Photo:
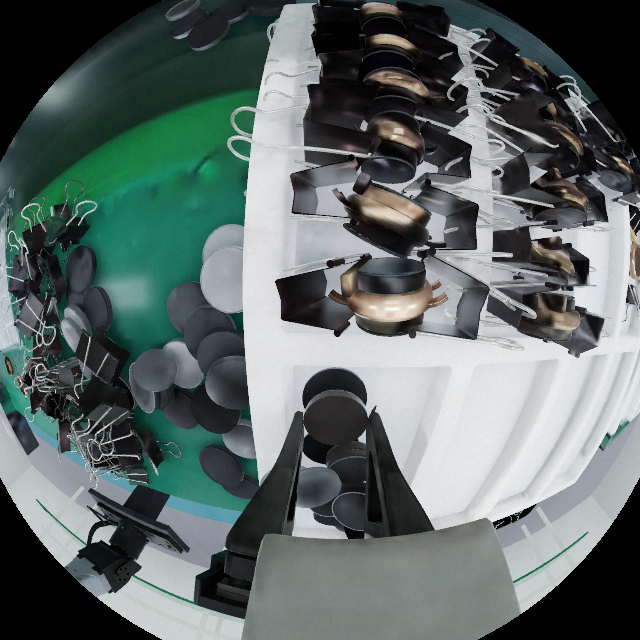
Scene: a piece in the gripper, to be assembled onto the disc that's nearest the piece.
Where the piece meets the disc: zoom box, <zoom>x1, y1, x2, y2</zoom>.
<zoom>290, 330, 410, 450</zoom>
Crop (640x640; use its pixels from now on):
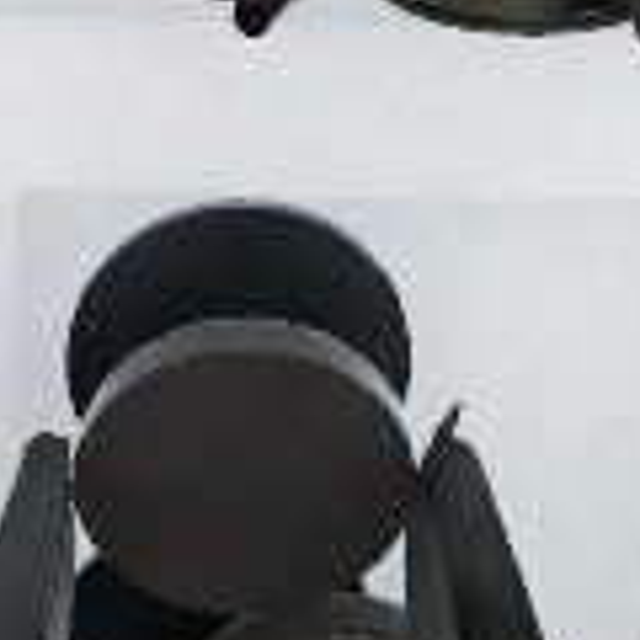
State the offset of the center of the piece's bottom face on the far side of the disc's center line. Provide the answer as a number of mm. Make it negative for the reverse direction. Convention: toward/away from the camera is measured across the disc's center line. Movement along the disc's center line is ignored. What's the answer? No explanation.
0.1
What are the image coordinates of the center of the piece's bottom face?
[244, 454]
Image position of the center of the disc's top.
[241, 372]
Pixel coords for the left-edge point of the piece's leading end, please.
[82, 457]
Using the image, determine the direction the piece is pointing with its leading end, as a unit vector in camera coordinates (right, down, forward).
[0.05, -0.25, 0.97]
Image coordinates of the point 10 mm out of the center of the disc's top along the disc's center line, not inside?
[242, 422]
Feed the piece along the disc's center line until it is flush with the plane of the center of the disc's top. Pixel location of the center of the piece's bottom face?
[241, 373]
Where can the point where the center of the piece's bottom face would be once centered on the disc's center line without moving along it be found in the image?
[244, 453]
